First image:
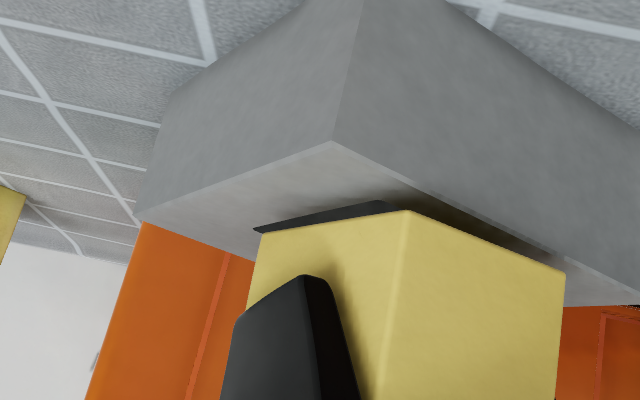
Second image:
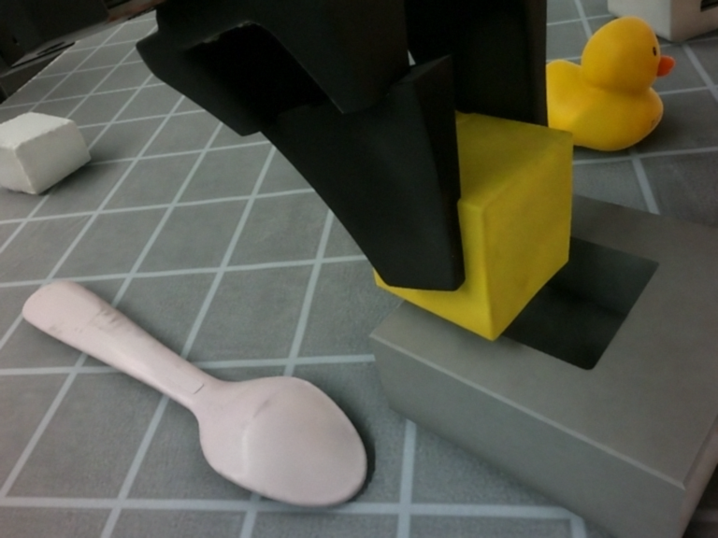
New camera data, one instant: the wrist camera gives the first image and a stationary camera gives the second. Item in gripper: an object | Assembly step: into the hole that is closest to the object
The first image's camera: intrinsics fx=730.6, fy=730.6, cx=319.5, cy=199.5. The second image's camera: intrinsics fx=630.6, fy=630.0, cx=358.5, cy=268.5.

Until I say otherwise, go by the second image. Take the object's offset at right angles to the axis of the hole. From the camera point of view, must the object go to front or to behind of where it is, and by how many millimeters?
To front, 1.2 mm

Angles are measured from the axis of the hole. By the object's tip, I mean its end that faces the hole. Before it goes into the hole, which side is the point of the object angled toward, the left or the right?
It's angled toward the left.

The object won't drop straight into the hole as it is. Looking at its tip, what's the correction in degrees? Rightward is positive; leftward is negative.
+2°

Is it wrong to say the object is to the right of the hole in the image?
Yes

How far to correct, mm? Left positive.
-18.0 mm

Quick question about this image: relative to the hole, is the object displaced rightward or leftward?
It's displaced leftward.

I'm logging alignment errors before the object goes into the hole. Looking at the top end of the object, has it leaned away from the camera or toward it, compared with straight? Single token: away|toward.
away

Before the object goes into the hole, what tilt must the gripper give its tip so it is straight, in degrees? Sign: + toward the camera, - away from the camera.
-3°

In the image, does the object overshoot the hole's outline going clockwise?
Yes.

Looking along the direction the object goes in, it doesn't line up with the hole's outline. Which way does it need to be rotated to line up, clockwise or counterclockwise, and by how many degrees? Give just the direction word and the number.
counterclockwise 3

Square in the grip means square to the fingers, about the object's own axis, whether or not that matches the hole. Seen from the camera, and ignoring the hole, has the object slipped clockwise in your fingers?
Yes
